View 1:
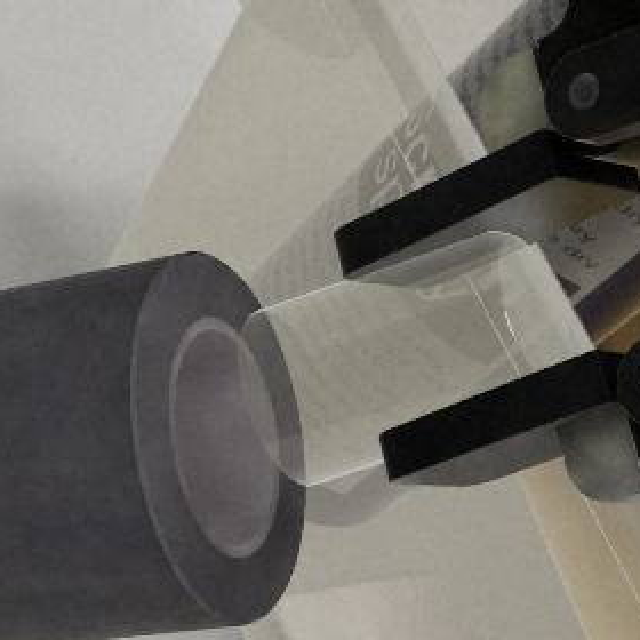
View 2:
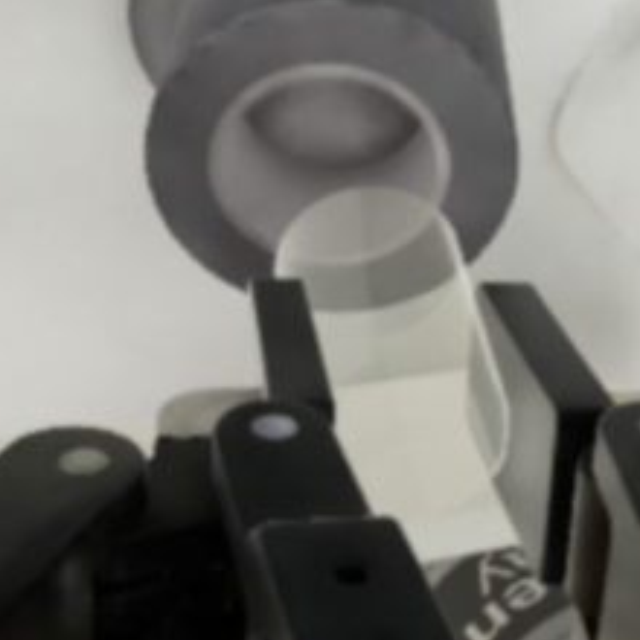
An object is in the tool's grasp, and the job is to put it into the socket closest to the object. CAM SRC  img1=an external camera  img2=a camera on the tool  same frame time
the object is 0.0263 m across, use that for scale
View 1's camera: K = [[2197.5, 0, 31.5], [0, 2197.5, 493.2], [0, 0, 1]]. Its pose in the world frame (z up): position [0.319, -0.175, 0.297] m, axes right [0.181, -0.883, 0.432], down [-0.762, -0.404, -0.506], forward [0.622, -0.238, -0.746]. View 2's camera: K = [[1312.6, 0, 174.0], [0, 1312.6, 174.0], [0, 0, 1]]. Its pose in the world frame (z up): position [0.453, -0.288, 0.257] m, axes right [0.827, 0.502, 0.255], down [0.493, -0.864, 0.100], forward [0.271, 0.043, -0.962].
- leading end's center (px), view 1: (286,397)
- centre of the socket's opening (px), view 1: (226,437)
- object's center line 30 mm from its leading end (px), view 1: (476,333)
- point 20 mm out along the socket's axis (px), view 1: (359,416)
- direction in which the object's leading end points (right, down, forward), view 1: [-0.80, 0.27, 0.54]
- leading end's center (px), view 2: (366,265)
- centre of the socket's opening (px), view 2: (327,169)
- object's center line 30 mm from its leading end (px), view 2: (397,401)
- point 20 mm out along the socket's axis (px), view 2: (320,254)
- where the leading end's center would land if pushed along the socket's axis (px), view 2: (367,251)
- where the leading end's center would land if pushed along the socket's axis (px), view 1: (265,401)
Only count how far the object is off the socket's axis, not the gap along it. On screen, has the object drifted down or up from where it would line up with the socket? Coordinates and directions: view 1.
Up
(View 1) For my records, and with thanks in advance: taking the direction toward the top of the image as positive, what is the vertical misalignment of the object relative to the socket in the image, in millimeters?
+4 mm
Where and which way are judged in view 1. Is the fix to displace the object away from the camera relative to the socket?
No
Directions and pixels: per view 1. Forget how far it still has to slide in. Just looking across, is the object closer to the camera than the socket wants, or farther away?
farther away
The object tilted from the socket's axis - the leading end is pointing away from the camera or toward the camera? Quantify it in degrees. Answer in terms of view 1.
away, 2°
